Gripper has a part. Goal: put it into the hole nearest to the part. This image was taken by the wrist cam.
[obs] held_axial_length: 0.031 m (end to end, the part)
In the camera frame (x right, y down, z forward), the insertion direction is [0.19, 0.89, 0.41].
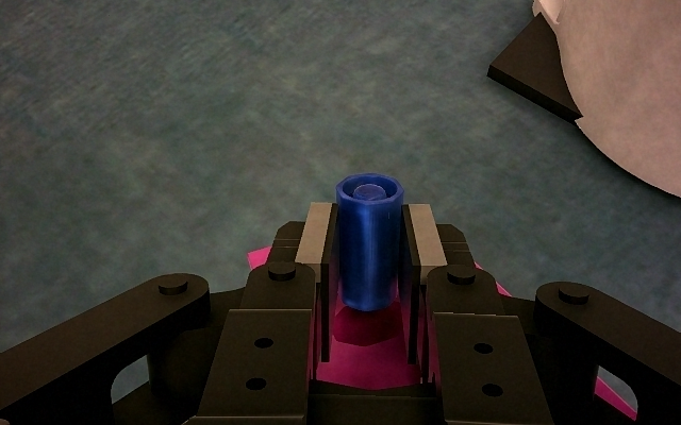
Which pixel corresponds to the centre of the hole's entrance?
(369, 320)
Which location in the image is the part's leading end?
(367, 293)
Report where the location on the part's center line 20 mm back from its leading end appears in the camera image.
(369, 227)
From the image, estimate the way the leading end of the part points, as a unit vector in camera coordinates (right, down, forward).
[0.00, 0.87, 0.48]
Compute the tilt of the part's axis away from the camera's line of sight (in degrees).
54
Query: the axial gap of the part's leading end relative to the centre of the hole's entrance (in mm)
4
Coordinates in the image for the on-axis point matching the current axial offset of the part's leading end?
(366, 308)
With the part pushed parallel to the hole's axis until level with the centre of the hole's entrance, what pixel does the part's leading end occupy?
(369, 305)
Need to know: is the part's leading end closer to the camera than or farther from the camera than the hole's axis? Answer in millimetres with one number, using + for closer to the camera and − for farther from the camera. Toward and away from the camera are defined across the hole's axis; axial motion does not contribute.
-7
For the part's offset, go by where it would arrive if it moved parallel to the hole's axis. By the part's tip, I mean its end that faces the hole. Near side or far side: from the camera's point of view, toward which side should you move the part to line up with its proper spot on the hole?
Near side
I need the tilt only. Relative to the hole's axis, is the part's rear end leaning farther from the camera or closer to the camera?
closer
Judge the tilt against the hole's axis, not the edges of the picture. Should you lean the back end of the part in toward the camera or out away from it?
away
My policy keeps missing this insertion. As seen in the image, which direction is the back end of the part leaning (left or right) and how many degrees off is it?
Right, 10 degrees
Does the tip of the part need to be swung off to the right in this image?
Yes.
